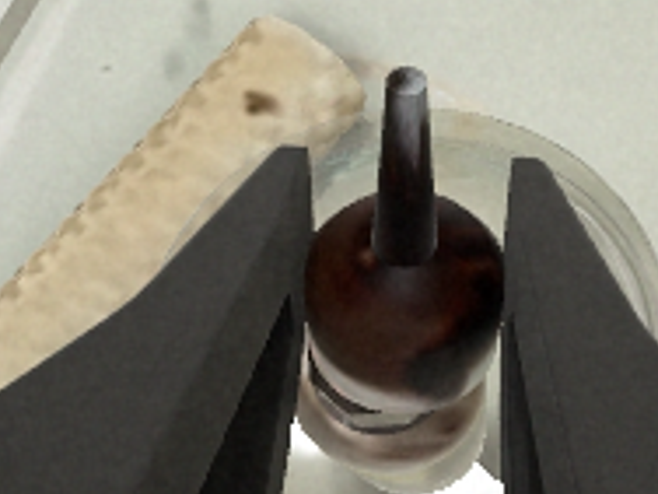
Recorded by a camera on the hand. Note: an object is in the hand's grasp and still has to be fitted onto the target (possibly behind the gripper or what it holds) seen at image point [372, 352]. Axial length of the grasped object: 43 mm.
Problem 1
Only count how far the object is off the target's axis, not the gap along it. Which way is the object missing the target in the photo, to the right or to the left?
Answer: It's missing it to the right.
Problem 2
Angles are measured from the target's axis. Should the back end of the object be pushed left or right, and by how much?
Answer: Left, 4°
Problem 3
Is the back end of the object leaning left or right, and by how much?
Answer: Right, 4°
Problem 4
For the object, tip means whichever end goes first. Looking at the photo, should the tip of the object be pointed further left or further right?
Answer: It should be pointed further right.
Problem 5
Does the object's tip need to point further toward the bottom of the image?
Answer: No
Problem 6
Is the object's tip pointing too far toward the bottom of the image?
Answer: Yes
